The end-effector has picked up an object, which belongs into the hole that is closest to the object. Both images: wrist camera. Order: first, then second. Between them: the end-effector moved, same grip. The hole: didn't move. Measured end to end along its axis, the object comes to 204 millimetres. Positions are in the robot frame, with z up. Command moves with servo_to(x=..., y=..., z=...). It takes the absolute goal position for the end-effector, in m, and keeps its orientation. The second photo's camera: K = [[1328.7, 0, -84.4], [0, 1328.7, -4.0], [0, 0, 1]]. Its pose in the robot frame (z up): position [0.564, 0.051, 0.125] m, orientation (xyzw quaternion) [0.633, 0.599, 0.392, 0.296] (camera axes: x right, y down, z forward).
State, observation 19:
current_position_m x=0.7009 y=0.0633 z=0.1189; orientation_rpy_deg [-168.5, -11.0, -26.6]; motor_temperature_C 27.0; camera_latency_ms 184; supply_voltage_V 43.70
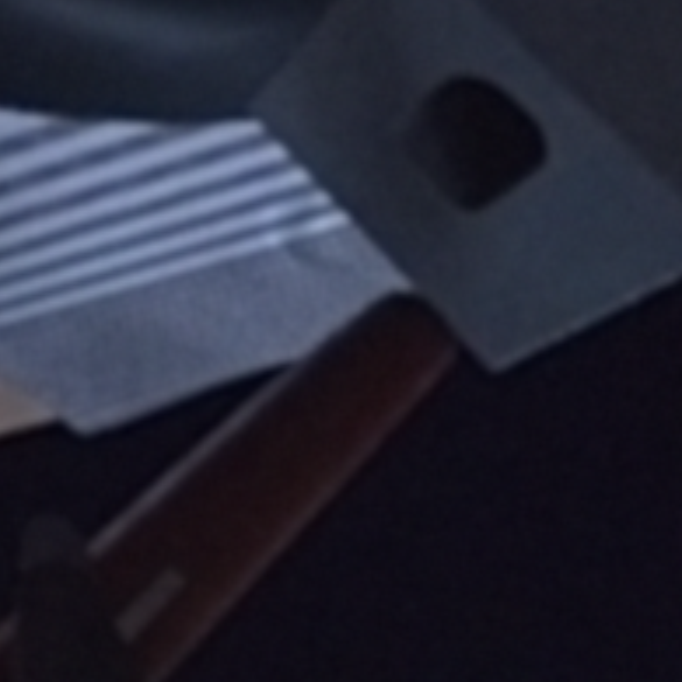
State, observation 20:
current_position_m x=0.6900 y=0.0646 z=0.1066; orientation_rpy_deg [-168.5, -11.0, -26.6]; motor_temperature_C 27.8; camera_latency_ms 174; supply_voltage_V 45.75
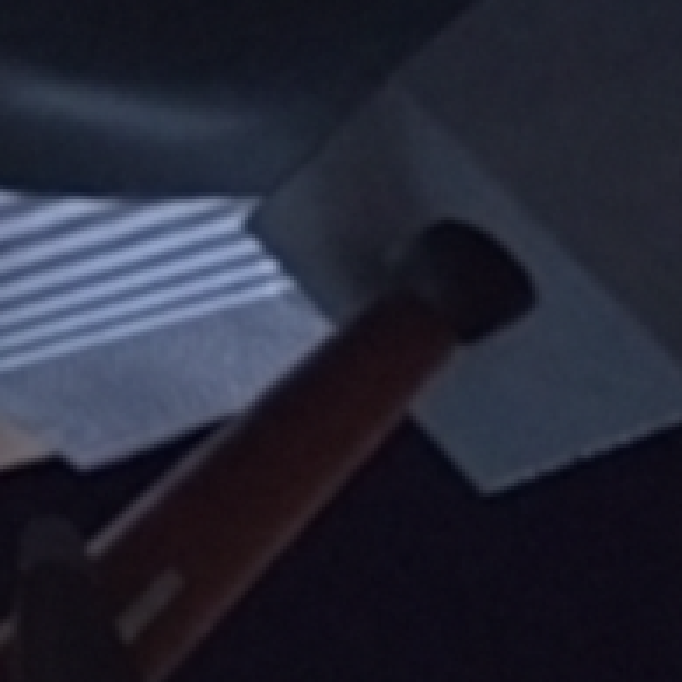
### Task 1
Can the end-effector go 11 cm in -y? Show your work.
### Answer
Now at x=0.6900 y=0.0646 z=0.1066
Move by x=0.0000 y=-0.1100 z=0.0000
x: 0.6900 + 0.0000 = 0.6900
y: 0.0646 - 0.1100 = -0.0454
z: 0.1066 + 0.0000 = 0.1066
Answer: servo_to(x=0.6900, y=-0.0454, z=0.1066)
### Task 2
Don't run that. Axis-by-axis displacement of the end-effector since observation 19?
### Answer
x=-0.0109 y=0.0013 z=-0.0123
